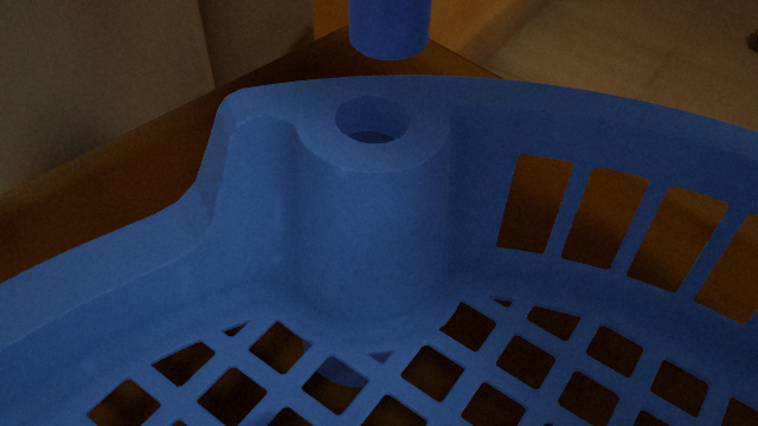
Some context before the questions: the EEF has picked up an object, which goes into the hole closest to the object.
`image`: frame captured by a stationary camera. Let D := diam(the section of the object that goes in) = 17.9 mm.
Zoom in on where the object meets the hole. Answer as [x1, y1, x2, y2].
[260, 0, 450, 190]
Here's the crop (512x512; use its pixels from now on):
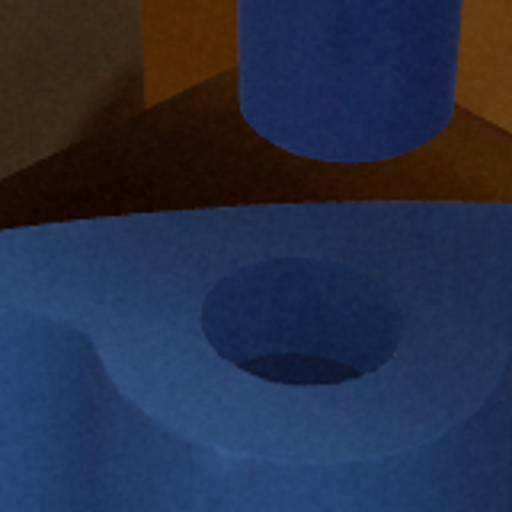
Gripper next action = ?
Swing the object's top 3° right and 3° toward the camera, pivoting on its leading end. Shift the object 2.5 mm left and 1.3 mm toward the camera. Then slide it straight in.
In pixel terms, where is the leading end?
[346, 113]
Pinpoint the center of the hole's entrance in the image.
[302, 318]
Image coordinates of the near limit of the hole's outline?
[297, 385]
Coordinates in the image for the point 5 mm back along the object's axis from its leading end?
[348, 58]
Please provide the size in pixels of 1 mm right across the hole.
10.8
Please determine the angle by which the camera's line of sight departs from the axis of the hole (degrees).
51°
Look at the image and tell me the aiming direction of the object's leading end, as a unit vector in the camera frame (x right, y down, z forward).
[-0.02, 0.71, 0.70]
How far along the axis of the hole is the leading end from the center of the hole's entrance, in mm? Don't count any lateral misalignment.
21.3 mm
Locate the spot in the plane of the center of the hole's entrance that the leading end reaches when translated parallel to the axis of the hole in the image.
[330, 312]
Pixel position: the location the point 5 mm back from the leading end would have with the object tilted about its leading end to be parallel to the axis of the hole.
[351, 60]
